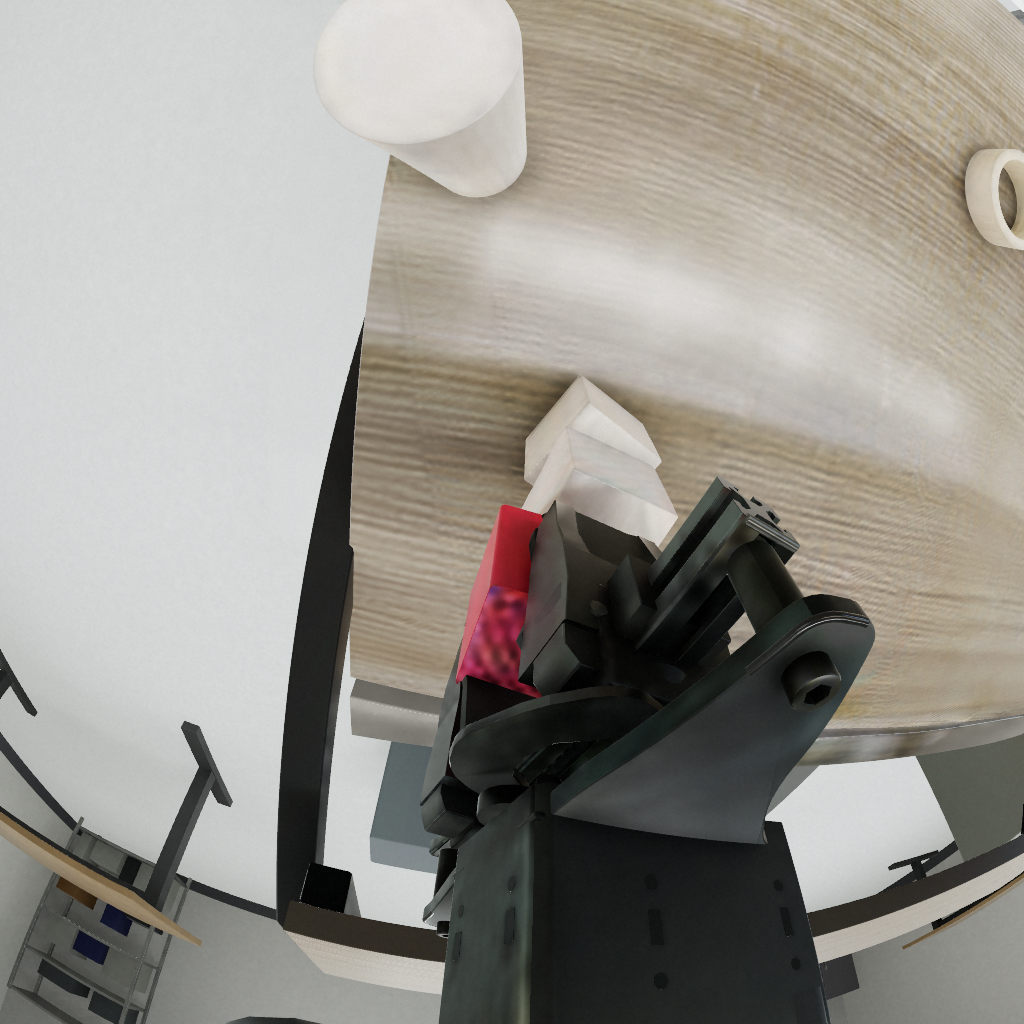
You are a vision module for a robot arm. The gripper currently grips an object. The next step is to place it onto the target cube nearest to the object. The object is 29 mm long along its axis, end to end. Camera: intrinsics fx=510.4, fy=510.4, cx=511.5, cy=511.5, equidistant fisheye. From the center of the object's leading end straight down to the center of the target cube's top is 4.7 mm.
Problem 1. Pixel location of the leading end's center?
[541, 568]

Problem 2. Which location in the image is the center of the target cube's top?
[598, 543]

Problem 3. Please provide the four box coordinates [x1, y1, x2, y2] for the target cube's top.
[518, 469, 680, 604]

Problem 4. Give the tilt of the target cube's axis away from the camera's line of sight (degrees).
34°

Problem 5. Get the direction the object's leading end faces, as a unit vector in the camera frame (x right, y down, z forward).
[0.03, -0.50, 0.87]

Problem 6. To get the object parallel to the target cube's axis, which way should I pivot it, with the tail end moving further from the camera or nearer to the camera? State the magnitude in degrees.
0°

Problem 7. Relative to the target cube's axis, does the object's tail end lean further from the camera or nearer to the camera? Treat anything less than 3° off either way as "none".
none

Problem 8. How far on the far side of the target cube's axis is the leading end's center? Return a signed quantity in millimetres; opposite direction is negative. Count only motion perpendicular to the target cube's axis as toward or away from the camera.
+2.2

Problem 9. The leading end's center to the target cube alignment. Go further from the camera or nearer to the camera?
nearer

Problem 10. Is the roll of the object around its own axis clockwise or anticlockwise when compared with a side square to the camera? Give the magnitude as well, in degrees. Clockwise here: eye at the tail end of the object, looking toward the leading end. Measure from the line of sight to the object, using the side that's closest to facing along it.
clockwise, 20°

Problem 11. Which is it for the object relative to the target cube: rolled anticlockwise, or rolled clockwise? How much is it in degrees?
anticlockwise, 7°

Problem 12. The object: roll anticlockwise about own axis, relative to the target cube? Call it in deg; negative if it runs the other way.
+7

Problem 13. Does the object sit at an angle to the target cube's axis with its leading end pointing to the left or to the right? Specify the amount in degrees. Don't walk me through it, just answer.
0°
